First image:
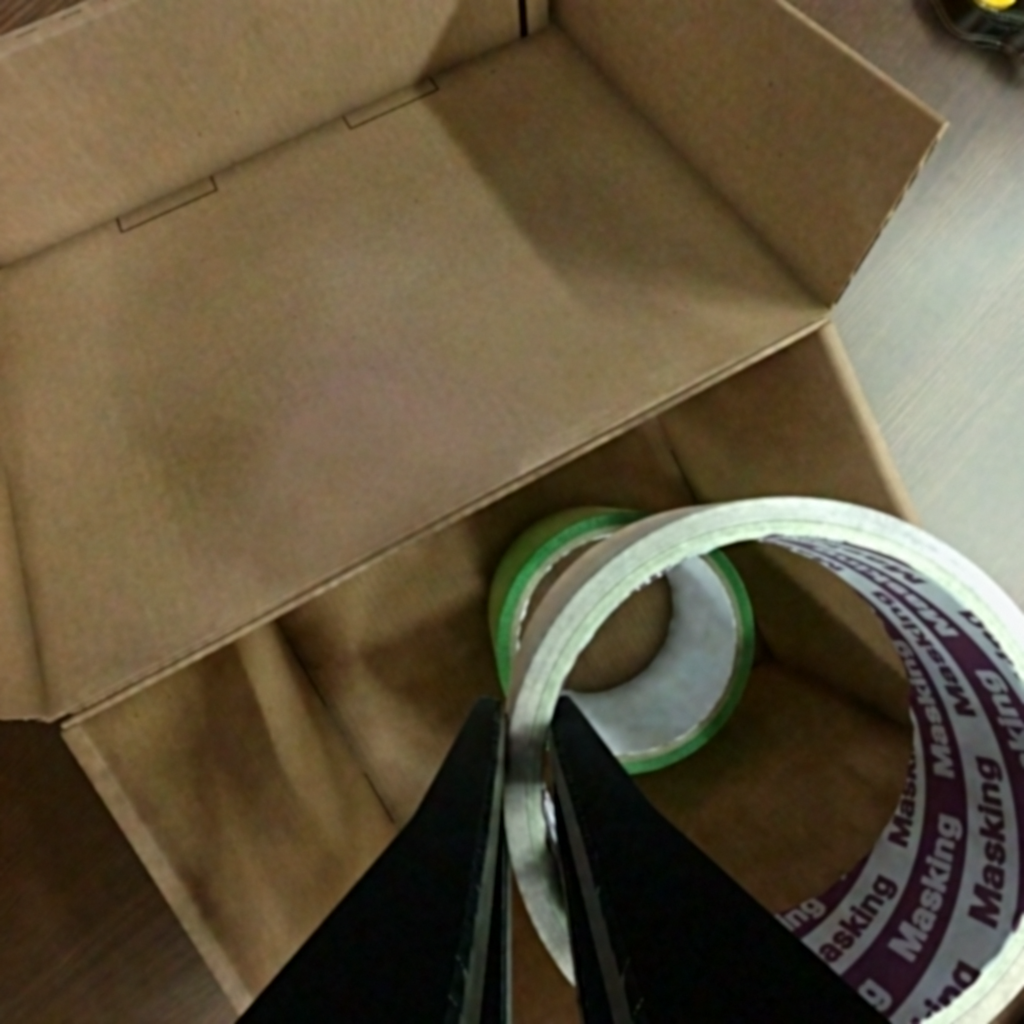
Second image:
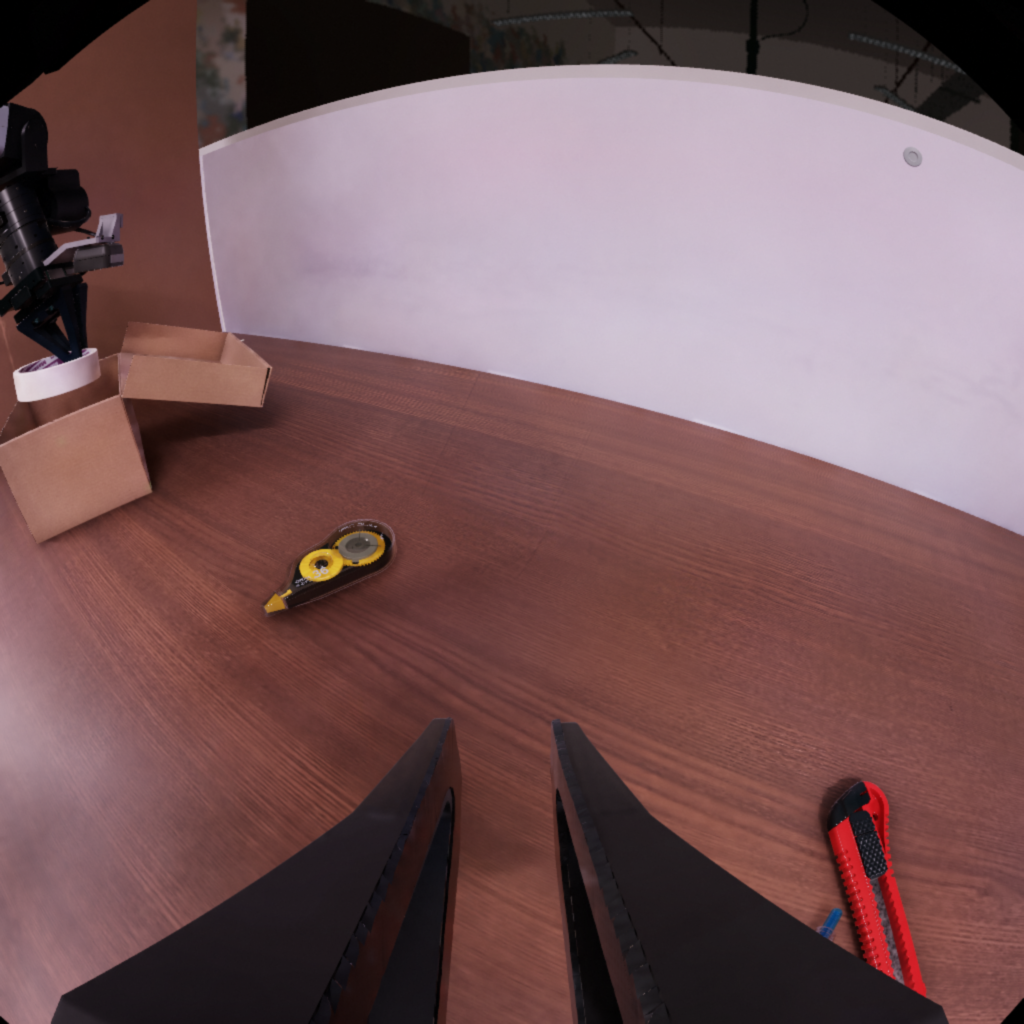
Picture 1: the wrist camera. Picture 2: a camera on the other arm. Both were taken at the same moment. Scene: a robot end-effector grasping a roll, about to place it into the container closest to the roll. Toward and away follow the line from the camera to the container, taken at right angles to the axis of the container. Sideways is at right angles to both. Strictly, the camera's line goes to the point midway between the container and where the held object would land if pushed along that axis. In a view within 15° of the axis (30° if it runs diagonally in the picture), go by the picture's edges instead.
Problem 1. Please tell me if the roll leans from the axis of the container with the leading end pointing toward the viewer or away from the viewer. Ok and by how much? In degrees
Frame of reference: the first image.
Away, 7 degrees
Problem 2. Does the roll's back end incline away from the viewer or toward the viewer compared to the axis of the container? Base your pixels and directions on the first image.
Toward
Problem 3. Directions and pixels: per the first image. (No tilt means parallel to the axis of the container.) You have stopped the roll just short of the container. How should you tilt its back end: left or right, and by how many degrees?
Right, 2°
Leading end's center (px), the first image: (723, 723)
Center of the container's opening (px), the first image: (599, 760)
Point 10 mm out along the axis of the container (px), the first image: (613, 787)
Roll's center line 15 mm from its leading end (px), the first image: (761, 758)
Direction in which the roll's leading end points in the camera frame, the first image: [0.00, 0.04, 1.00]
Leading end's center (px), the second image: (58, 386)
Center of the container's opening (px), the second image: (63, 392)
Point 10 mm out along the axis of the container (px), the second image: (60, 383)
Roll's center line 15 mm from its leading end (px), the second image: (56, 370)
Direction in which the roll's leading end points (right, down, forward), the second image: [-0.08, 0.87, 0.48]
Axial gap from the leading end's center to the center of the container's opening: 13.2 mm
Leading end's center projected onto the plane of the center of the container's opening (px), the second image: (62, 398)
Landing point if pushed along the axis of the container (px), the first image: (693, 696)
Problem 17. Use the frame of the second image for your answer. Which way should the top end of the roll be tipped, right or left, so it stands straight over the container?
It should be tipped left.
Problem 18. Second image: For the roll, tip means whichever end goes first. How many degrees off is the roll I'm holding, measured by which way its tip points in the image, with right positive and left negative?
-7°
